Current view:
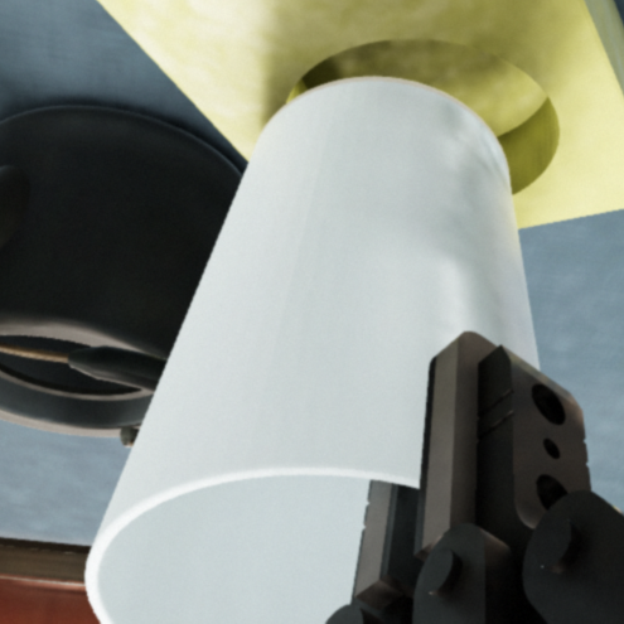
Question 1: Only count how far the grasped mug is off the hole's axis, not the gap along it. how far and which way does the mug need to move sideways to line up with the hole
8.9 mm right

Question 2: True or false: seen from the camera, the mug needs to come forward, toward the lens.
True

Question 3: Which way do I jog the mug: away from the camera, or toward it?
toward

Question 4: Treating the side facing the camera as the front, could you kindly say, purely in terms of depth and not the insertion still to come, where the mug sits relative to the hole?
Behind it

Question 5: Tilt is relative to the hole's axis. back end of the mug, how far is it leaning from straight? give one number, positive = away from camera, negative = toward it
-14°

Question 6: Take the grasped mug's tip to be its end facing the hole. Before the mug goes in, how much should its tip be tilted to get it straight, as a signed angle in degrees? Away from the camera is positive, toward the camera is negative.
-14°
